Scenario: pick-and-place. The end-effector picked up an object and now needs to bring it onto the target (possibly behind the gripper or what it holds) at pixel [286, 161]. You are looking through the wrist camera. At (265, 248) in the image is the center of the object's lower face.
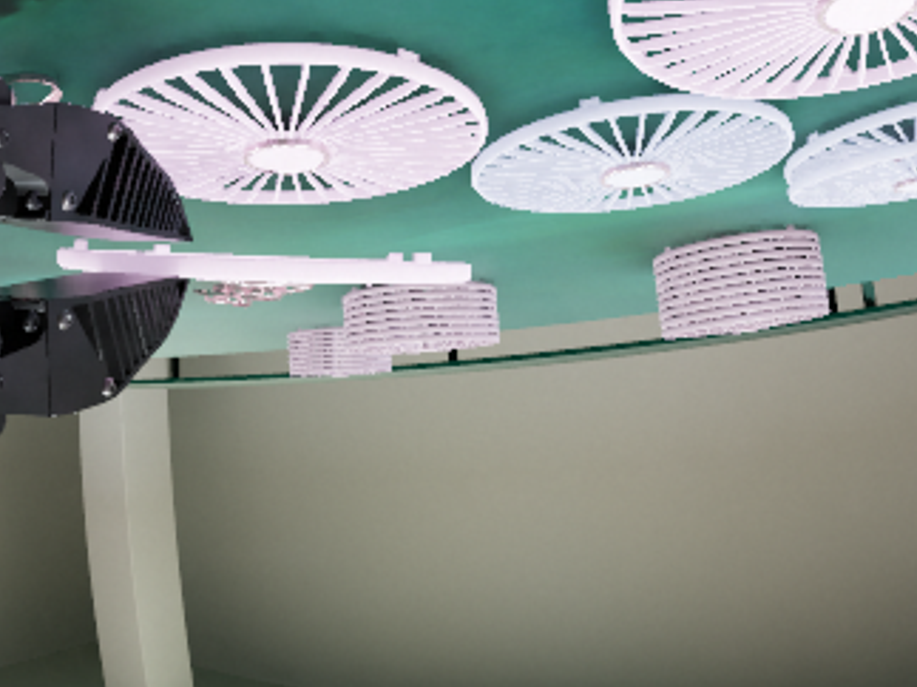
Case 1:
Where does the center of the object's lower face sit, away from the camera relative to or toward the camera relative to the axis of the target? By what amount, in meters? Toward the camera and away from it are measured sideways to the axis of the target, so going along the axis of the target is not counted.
Can't tell exactly from this view: somewhere between 0.005 m toward and 0.008 m away. A closer look or another angle would help.
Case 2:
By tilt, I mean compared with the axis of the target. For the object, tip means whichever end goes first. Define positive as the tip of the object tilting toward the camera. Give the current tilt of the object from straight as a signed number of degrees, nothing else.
11.7
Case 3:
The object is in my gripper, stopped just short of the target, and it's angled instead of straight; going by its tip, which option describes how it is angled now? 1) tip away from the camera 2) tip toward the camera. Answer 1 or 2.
2
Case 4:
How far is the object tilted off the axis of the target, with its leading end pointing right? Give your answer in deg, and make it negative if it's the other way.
3.1
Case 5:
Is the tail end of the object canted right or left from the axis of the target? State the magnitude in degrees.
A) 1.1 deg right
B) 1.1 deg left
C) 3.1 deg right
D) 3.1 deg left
D
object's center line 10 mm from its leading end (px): (264, 277)
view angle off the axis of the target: 71.1 deg
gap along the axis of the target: 0.031 m
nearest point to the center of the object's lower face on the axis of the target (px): (287, 246)
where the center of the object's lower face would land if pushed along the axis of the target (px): (264, 163)
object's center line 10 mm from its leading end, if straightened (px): (265, 277)
